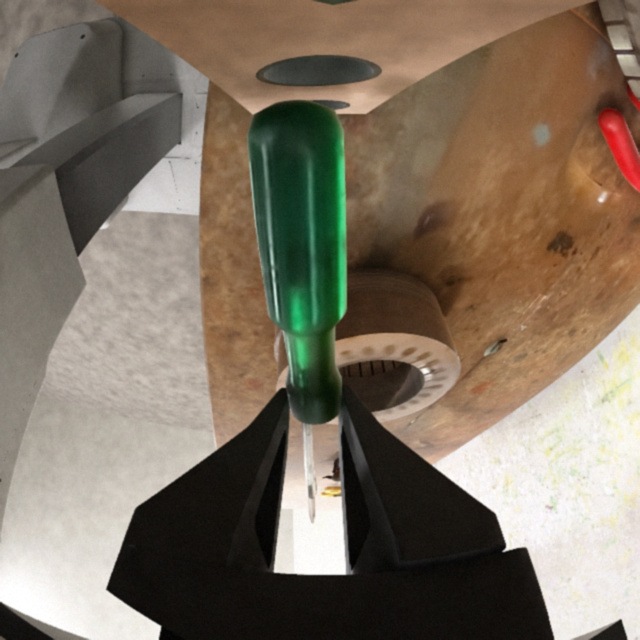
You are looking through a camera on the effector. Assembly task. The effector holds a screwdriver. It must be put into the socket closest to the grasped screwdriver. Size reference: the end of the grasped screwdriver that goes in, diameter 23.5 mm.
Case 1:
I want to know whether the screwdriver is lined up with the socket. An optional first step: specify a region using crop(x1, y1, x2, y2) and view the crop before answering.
crop(110, 20, 500, 410)
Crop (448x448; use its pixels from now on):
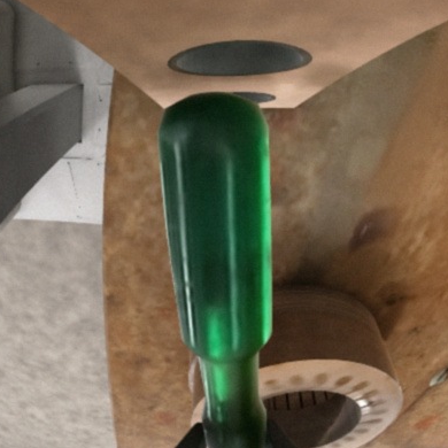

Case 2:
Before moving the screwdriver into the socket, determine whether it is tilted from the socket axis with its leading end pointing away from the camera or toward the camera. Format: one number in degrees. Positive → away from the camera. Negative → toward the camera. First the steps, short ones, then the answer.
Leading end at [210, 93]
50 mm back along its center line: [223, 306]
If it were straight, that would be at [223, 307]
The difference has a component of 1.4 px away from the camera
At about 1.6 px/mm, that's 1.4 / 1.6 = 0.9 mm
Its tail end leans asin(0.9 / 50) = 1° that way, so its leading end points toward the camera
Answer: -1

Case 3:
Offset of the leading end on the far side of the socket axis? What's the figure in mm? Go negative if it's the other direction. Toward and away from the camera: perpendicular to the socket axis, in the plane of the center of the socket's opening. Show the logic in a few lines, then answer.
Leading end at [210, 93], socket at [239, 61]
Gap along the axis ≈ 5.9 mm
Pushed straight in, it lands at [209, 68]
Its miss has a component of 5.8 px away from the camera
Scale that way ≈ 1.15 px/mm
Offset = 5.8 / 1.15 = 5.0 mm
Answer: 5.0
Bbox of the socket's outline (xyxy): [176, 43, 302, 74]
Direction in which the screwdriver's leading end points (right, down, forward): [-0.04, -0.87, -0.50]
